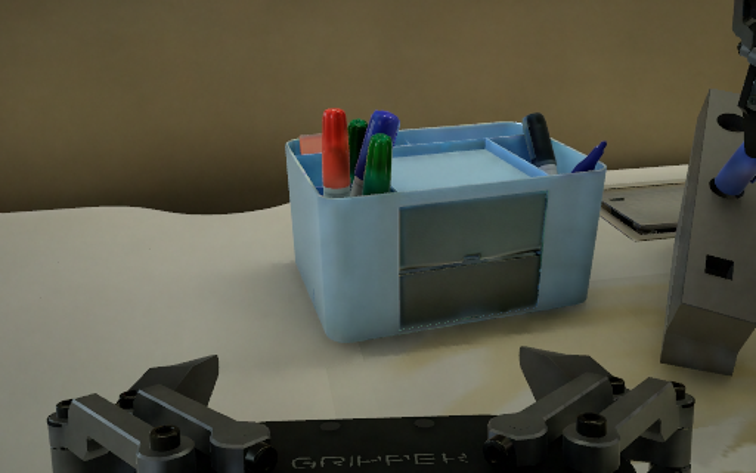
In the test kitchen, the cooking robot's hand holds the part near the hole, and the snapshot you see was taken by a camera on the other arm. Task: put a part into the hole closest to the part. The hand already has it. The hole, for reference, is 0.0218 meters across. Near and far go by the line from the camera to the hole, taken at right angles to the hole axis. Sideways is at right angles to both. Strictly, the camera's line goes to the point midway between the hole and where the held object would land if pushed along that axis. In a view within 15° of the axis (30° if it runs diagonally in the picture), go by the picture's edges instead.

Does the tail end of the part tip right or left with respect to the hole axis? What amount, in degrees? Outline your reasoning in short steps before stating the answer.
Leading end at (728, 184)
20 mm back along its center line: (744, 165)
If it were straight, that would be at (740, 161)
The difference has a component of 5.2 px right
At about 1.77 px/mm, that's 5.2 / 1.77 = 2.9 mm
Its tail end leans asin(2.9 / 20) = 8° that way, so its leading end points left
Final answer: right, 8 degrees
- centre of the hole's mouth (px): (726, 187)
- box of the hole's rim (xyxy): [709, 176, 744, 199]
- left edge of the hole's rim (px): (709, 181)
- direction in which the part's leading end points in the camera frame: [-0.05, 0.54, 0.84]
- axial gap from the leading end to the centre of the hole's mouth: 6.5 mm
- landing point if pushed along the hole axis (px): (724, 191)
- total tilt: 10 degrees
